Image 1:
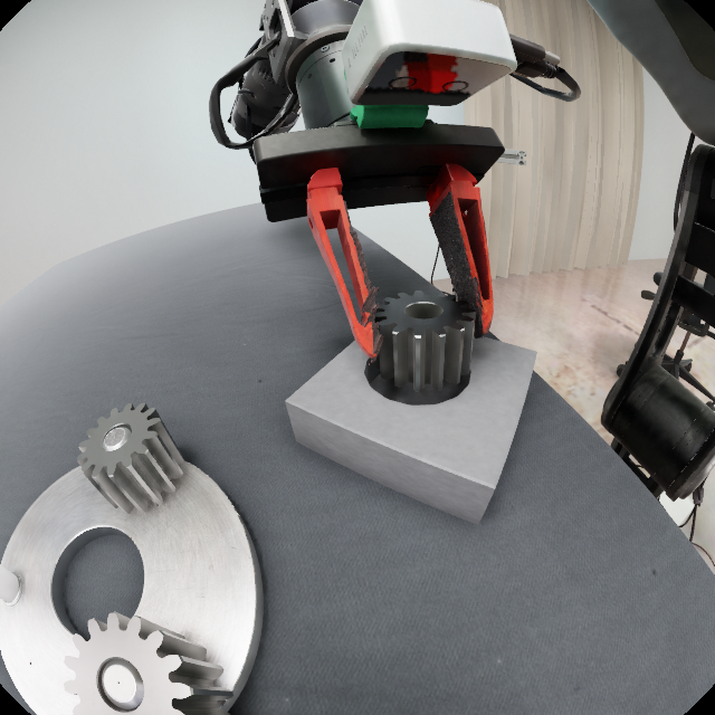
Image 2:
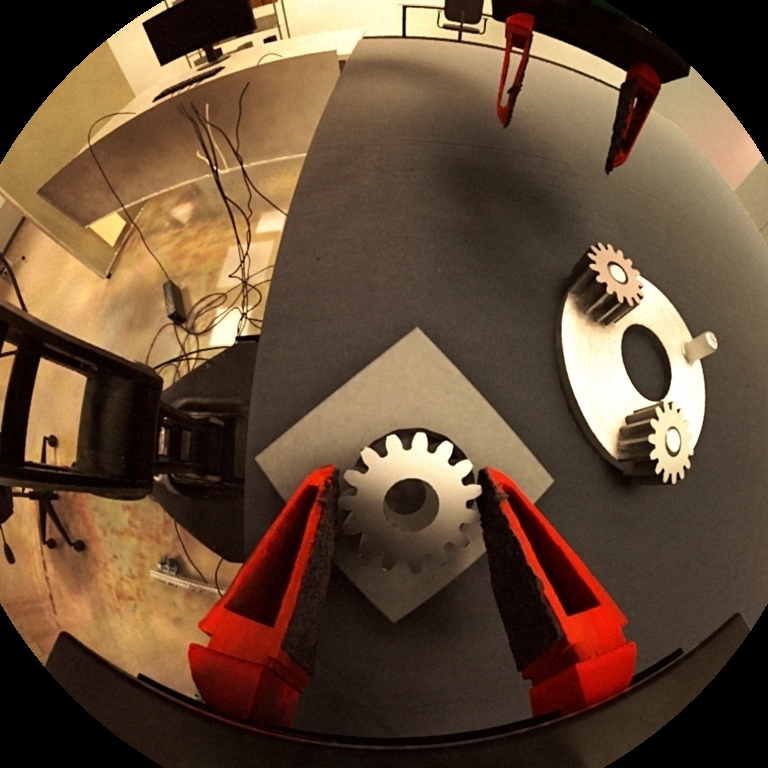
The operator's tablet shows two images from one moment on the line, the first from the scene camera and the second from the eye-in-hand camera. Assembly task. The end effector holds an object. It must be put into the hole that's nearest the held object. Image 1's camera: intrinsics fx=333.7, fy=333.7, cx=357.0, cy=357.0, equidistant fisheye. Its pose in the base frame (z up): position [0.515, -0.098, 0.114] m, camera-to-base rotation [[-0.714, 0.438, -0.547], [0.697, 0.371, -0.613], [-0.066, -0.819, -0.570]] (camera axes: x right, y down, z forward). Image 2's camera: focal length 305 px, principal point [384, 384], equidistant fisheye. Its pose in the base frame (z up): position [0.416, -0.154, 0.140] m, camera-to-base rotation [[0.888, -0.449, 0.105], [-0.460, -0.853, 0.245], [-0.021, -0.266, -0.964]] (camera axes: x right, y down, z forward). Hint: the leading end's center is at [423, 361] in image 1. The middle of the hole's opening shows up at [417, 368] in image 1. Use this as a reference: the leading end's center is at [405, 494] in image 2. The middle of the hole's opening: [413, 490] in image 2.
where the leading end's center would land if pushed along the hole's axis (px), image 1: [423, 365]
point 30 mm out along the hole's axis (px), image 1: [420, 306]
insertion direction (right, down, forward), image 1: [0.07, 0.82, 0.57]
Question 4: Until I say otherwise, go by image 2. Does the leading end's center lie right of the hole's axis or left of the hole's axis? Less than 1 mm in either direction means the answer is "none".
left
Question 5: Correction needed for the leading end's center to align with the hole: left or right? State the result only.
right
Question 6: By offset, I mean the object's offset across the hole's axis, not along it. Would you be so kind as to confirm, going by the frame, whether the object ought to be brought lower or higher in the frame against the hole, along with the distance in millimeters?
Higher, 1.4 mm
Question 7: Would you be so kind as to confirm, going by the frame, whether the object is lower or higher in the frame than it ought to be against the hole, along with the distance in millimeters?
Lower, 1.4 mm
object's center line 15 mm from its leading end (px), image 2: [408, 500]
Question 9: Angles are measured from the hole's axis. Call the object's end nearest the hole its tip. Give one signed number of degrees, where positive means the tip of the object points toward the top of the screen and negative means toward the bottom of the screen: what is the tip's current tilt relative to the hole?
2
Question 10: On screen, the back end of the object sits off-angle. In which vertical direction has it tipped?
Down
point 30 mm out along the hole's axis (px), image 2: [421, 498]
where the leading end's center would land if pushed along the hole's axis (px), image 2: [404, 493]
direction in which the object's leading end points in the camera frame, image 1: [0.10, 0.83, 0.55]
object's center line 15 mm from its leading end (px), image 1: [423, 332]
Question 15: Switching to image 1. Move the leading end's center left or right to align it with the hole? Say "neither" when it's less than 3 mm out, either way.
neither
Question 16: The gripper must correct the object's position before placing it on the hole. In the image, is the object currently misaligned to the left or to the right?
To the right
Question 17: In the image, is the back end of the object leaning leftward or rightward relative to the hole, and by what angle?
Leftward, 2°
